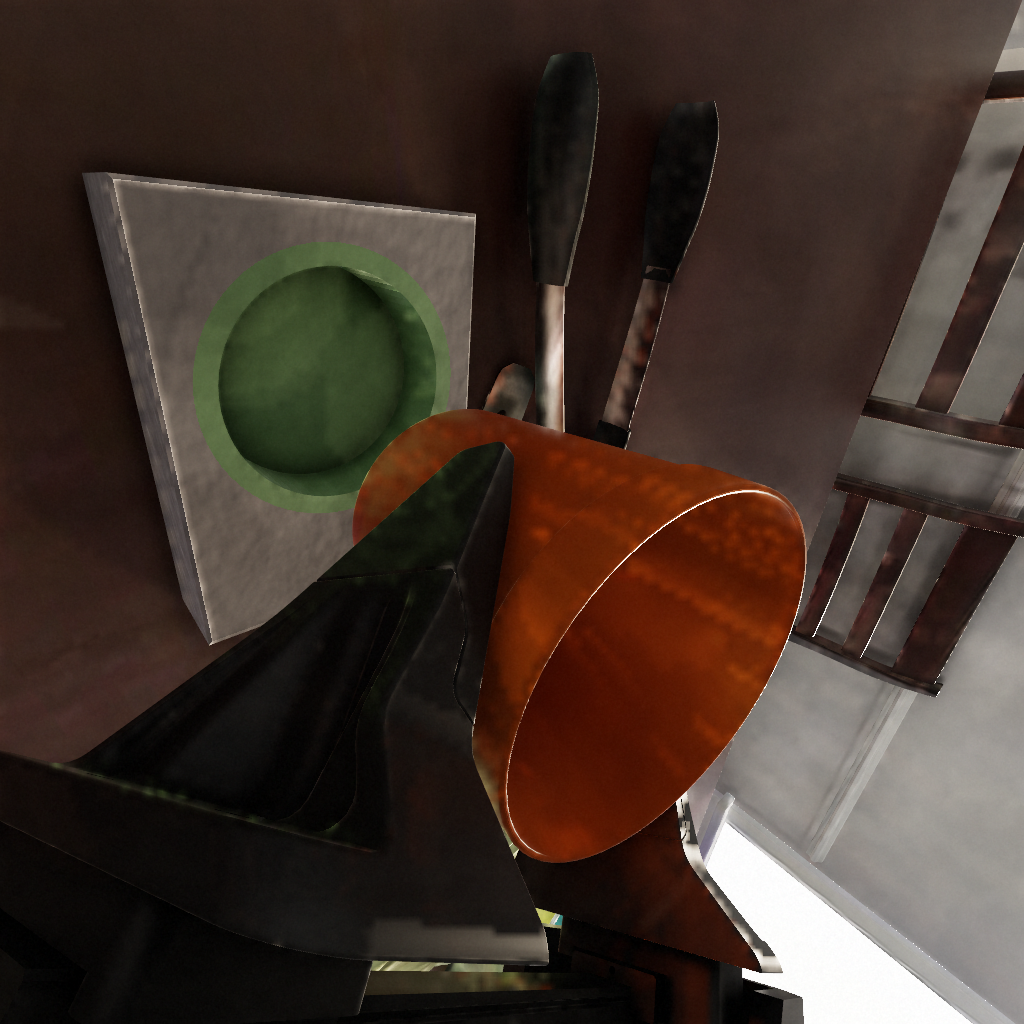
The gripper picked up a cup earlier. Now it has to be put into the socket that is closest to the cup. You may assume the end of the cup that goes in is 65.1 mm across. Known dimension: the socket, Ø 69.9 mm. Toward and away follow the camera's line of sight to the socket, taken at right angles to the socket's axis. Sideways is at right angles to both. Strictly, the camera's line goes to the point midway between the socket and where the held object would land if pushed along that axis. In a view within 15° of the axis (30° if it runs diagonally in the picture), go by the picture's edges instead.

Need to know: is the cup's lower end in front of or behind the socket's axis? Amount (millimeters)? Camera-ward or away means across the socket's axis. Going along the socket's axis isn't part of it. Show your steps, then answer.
Leading end at (452, 511), socket at (342, 390)
Gap along the axis ≈ 42.5 mm
Pushed straight in, it lands at (379, 463)
Its miss has a component of 68.8 px away from the viewer
Scale that way ≈ 2.71 px/mm
Offset = 68.8 / 2.71 = 25.4 mm
=> 25.4 mm behind

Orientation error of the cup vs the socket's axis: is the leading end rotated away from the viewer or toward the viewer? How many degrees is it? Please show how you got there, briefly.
If it were straight, the cup would be seen about 45° from end-on
It's seen about 38° from end-on
Its rear end leans 45 - 38 = 7° toward the viewer, so its leading end points away from the viewer
=> 7 degrees away

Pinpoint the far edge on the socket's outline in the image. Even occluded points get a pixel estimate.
(418, 440)

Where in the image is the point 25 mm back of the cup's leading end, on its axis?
(499, 547)

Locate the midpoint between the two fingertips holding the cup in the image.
(567, 550)

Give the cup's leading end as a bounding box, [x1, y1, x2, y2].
[351, 408, 536, 602]

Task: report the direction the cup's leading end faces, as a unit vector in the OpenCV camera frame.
[-0.56, -0.37, 0.74]

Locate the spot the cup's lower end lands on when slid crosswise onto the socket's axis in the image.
(419, 431)
